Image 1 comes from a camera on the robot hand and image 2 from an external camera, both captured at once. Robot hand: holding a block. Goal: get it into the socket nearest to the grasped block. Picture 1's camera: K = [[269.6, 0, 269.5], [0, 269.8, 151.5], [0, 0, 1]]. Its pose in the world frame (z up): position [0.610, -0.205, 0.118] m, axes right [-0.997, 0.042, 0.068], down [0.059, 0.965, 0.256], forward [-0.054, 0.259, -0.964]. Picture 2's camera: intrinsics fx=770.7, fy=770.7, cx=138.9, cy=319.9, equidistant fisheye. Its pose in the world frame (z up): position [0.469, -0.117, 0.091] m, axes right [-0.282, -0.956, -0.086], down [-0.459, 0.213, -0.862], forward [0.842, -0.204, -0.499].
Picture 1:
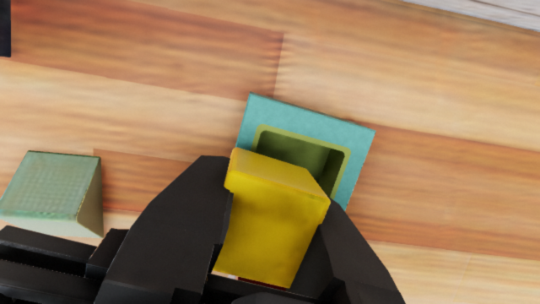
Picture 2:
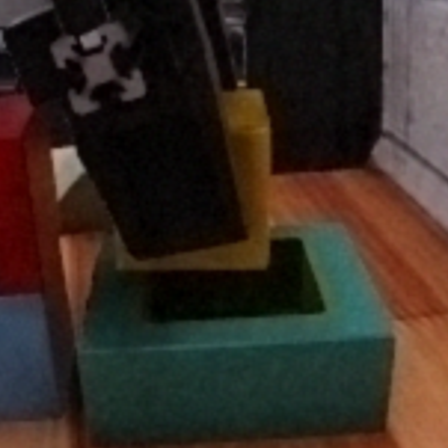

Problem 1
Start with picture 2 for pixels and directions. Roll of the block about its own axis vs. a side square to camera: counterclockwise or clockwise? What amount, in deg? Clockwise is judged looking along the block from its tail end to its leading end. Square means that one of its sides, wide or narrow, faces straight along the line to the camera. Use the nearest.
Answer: Clockwise, 2°
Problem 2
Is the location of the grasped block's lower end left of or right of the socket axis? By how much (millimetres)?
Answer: Left, 6.7 mm
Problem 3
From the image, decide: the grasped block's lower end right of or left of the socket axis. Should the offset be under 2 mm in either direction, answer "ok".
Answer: Left
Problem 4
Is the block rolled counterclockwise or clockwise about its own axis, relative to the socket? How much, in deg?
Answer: Clockwise, 3°
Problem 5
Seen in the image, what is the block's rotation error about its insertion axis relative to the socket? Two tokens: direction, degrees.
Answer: clockwise 3
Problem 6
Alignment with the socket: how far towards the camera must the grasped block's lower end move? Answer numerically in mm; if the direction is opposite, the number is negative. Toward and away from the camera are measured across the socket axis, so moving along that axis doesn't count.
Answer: +10.9
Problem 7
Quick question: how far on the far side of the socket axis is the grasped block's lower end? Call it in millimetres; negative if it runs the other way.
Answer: +10.9
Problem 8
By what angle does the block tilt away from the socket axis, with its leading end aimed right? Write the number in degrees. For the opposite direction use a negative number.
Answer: -2
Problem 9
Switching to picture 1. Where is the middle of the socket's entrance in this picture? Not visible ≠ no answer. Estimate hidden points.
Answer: (291, 182)
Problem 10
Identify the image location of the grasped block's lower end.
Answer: (259, 193)
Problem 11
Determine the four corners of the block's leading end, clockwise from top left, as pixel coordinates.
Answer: (233, 145), (308, 168), (282, 237), (210, 218)
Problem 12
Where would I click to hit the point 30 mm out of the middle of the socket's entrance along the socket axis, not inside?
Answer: (306, 221)
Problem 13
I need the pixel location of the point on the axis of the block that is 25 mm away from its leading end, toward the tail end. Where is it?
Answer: (263, 227)
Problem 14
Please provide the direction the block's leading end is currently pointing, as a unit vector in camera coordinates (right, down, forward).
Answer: [-0.09, -0.23, 0.97]
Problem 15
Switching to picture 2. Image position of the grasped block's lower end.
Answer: (194, 241)
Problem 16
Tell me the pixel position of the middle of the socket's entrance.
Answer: (228, 276)
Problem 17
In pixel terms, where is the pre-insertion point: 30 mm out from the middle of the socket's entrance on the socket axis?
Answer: (222, 130)
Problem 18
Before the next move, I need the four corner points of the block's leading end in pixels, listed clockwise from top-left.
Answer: (130, 215), (261, 213), (269, 272), (116, 274)
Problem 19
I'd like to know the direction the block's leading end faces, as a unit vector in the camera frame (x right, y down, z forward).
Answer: [0.06, 0.86, 0.51]
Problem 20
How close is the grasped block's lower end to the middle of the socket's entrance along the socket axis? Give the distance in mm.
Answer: 3.0 mm
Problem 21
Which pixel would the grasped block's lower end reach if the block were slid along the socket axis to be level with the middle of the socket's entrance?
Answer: (194, 254)
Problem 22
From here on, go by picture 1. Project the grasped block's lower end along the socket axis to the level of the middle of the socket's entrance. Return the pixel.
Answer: (259, 190)
